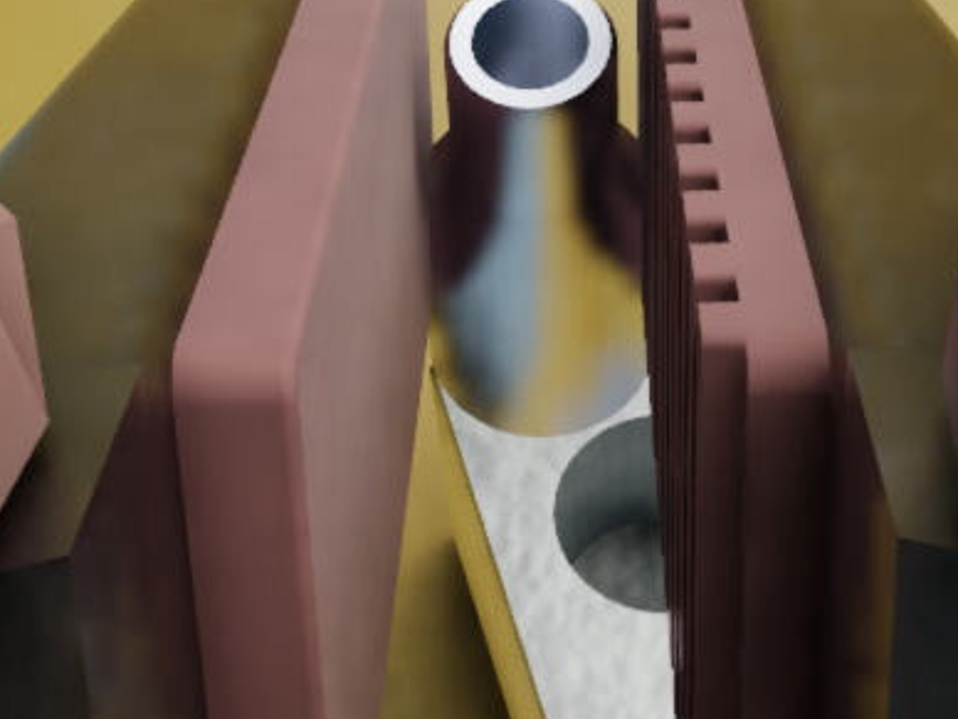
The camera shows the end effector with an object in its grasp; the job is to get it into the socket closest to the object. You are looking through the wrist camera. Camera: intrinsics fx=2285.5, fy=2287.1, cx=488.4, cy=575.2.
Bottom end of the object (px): (542, 341)
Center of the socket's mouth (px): (664, 511)
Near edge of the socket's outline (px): (665, 613)
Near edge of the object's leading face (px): (541, 442)
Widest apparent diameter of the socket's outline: 222 px
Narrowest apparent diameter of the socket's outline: 197 px
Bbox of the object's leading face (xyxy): [430, 246, 655, 441]
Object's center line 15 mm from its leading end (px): (535, 177)
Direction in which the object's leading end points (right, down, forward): [0.04, 0.41, 0.91]
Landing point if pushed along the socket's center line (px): (552, 539)
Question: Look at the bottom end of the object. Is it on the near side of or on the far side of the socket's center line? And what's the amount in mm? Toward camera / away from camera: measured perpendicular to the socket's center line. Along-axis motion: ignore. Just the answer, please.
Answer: 1.8 mm to the near side
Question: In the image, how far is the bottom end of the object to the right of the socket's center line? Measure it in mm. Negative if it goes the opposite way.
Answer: -6.8
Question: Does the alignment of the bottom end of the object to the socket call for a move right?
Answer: Yes
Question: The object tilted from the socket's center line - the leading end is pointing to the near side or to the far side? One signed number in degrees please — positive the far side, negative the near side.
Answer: 1
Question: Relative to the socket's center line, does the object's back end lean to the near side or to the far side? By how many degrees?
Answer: 1 degree to the near side
